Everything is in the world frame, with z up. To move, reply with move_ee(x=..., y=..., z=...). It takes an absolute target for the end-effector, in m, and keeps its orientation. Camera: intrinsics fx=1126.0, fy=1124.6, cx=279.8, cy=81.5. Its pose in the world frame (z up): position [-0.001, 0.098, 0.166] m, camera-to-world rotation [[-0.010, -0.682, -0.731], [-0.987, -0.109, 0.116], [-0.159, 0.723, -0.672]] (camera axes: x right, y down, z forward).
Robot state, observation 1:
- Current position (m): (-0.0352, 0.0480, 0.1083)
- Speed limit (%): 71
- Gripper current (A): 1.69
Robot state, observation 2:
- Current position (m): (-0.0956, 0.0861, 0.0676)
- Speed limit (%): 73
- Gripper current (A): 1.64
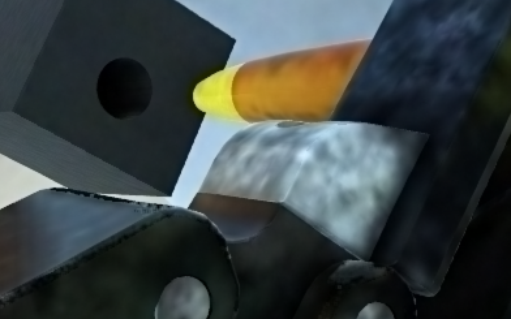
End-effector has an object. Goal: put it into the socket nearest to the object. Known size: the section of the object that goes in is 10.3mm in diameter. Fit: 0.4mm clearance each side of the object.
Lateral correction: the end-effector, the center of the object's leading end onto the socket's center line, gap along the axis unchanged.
move_ee(x=-0.0931, y=0.0880, z=0.0668)
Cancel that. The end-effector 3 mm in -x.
move_ee(x=-0.0986, y=0.0861, z=0.0676)
